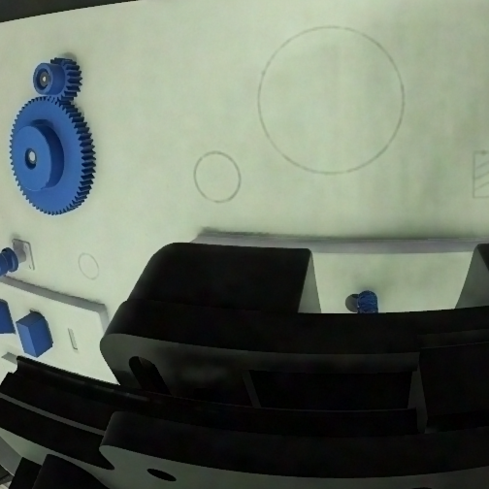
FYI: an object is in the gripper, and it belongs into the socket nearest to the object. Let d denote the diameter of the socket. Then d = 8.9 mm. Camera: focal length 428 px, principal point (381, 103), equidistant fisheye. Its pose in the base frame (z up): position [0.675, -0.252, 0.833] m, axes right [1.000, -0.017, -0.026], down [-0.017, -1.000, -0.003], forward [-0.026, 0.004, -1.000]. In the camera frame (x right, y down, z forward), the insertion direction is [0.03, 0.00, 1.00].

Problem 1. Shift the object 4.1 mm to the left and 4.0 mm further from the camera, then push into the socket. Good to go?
Not yet. Tilt the object's tail end 5.3° to the left and 4.7° nearer to the camera, pivoting on its leading end. Then make that move, and slide it straight in.

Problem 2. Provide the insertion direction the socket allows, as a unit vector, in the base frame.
[0.00, 0.00, -1.00]

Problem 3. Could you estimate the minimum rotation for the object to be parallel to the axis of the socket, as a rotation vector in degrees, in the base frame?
[-6, -4, 0]

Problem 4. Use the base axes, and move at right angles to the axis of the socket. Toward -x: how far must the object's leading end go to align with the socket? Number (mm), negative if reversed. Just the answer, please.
4.8
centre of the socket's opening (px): (355, 303)
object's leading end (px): (367, 298)
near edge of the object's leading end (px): (368, 289)
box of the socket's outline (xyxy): [345, 294, 366, 312]
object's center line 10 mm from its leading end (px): (367, 311)
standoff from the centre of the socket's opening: 1.5 mm
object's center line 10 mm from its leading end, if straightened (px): (365, 309)
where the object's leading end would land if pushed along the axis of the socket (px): (367, 296)
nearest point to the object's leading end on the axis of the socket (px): (355, 305)
